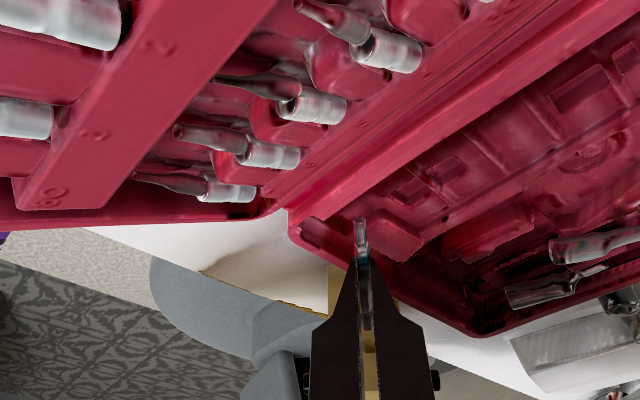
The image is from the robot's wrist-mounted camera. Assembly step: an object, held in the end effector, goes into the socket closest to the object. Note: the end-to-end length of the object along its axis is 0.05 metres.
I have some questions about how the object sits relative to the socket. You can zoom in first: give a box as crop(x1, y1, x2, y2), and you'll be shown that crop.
crop(340, 270, 440, 370)
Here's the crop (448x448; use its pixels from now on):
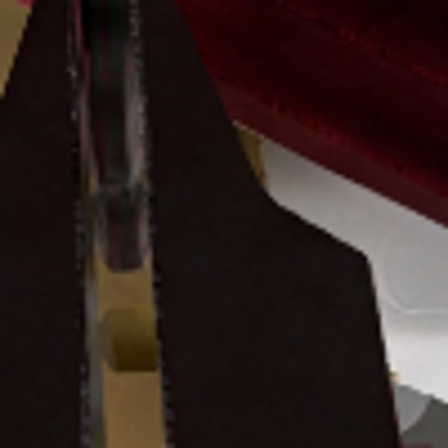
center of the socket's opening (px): (132,339)
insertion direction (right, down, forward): [0.12, 0.65, 0.75]
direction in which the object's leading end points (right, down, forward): [0.10, 0.82, 0.57]
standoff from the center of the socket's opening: 18.0 mm
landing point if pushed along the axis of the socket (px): (133,344)
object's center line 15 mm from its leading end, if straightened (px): (116,166)

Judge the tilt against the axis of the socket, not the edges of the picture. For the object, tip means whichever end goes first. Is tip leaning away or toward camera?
toward

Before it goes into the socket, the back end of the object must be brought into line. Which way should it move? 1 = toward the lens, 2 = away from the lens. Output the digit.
1

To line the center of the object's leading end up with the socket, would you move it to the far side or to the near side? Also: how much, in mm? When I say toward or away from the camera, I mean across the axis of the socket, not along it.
far side, 0.5 mm

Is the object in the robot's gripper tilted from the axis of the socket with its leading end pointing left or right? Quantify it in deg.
left, 1 degree

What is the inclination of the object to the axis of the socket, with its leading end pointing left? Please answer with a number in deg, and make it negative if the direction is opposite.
+1
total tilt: 14 degrees
